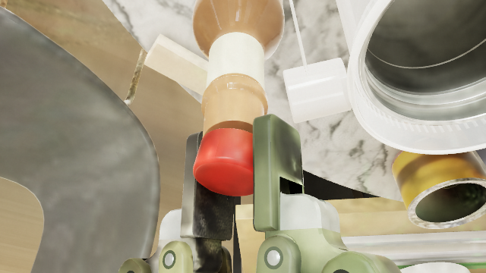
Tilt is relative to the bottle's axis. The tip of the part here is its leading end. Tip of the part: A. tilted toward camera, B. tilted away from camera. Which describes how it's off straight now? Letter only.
A
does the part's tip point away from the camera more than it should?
no
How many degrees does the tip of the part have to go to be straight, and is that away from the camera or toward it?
10°, away from the camera
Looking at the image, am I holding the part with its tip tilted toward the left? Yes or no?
No
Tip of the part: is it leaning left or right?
Right.
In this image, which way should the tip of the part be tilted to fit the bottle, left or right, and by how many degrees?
Left, 8 degrees
